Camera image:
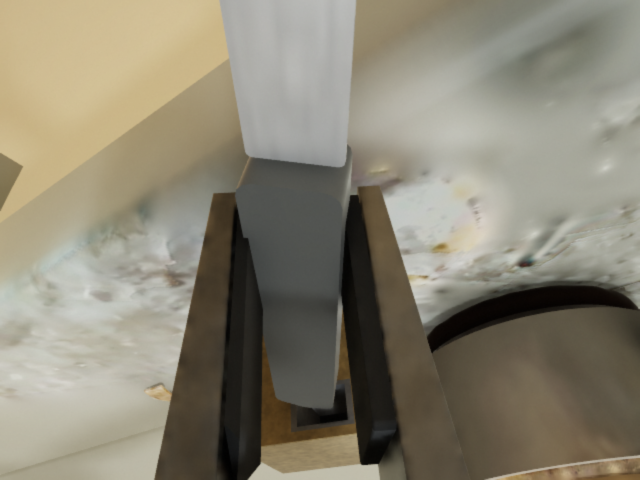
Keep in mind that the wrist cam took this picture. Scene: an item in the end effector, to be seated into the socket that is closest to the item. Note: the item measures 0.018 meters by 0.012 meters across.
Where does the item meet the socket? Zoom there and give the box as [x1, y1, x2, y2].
[190, 230, 440, 480]
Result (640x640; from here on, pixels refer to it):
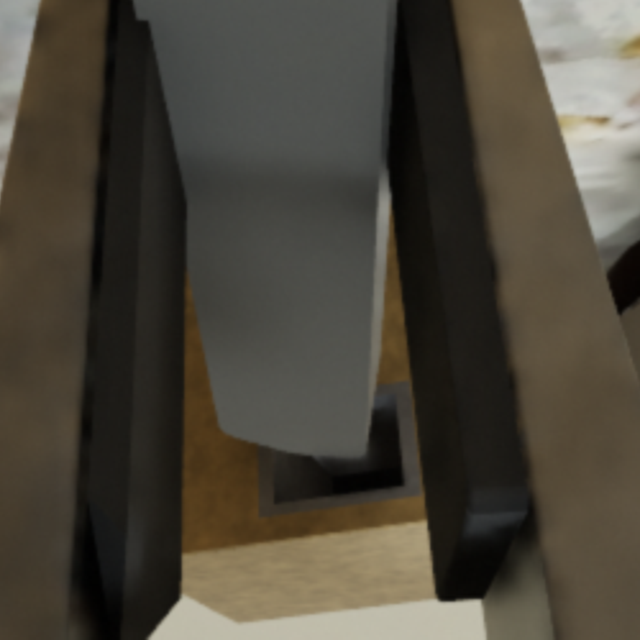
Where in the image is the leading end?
(302, 405)
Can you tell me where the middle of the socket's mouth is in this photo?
(335, 447)
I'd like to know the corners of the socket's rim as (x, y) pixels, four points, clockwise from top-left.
(271, 412), (395, 393), (404, 485), (274, 504)
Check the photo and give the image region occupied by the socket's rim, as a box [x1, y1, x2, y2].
[271, 393, 404, 504]
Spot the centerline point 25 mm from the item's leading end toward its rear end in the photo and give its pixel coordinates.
(297, 326)
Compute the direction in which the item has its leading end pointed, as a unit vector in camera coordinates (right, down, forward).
[0.00, 0.62, 0.79]
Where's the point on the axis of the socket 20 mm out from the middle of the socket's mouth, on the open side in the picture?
(296, 403)
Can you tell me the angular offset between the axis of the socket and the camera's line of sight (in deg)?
22°
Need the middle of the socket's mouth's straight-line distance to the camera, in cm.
17.3 cm
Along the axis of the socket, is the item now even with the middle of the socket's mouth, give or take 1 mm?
No
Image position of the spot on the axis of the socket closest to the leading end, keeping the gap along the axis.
(289, 395)
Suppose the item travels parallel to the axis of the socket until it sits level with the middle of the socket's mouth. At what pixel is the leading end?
(346, 457)
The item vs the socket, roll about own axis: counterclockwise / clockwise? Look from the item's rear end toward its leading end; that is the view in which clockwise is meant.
Clockwise
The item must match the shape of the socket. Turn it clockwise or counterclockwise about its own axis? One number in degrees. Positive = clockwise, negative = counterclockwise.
-13
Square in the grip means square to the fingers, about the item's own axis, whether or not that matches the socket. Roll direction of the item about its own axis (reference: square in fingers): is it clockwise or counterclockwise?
Clockwise
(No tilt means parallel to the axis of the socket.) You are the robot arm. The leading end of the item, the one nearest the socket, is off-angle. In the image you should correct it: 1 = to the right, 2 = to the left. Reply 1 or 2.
1
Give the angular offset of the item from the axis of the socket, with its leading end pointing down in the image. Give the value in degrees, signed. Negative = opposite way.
1
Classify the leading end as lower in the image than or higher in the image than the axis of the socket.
Lower
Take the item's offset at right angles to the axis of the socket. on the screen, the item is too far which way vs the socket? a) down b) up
a
